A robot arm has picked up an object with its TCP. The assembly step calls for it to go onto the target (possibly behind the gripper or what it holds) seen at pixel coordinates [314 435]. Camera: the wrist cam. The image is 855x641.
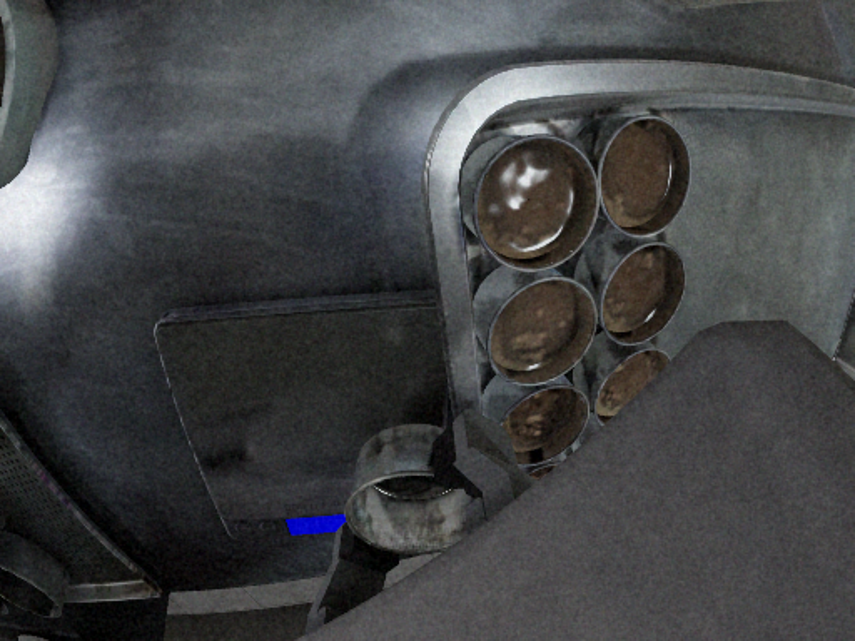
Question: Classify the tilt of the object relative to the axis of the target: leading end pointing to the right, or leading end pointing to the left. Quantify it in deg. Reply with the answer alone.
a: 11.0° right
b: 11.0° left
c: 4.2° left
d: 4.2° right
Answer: a

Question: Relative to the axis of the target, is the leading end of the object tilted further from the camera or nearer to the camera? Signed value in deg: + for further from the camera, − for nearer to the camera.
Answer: 0.3
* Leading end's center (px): (414, 463)
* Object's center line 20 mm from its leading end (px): (415, 509)
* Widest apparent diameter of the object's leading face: 114 px
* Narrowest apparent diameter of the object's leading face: 78 px
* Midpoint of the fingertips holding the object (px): (413, 481)
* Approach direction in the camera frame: [-0.22, -0.45, 0.86]
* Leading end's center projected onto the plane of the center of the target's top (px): (403, 422)
